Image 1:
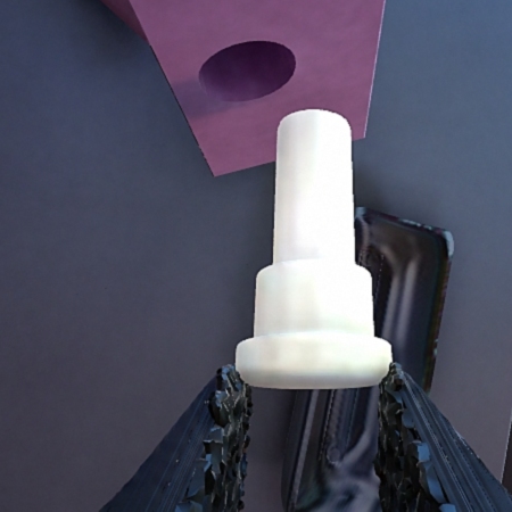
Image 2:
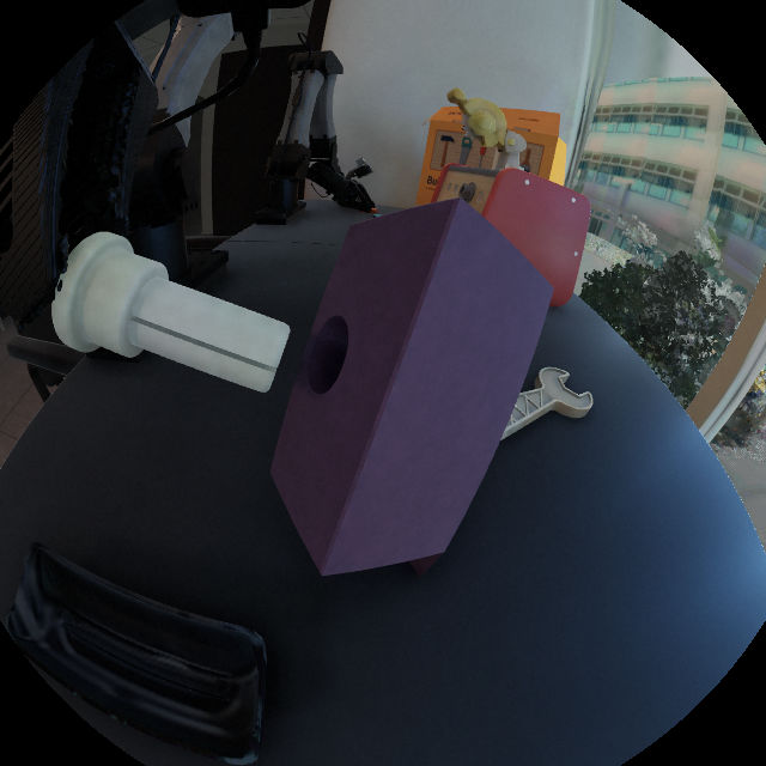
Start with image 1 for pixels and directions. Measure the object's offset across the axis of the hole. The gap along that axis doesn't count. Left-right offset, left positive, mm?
-10.1 mm
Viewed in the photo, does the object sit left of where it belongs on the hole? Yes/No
No
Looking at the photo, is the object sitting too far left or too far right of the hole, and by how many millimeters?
Too far right, 10.1 mm
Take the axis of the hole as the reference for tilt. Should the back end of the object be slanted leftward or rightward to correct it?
It should be slanted rightward.
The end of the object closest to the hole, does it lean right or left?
It leans right.
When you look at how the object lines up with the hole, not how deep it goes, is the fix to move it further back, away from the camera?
No
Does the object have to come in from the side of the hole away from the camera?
Yes
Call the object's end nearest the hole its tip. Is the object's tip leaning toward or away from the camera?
It's leaning away from the camera.
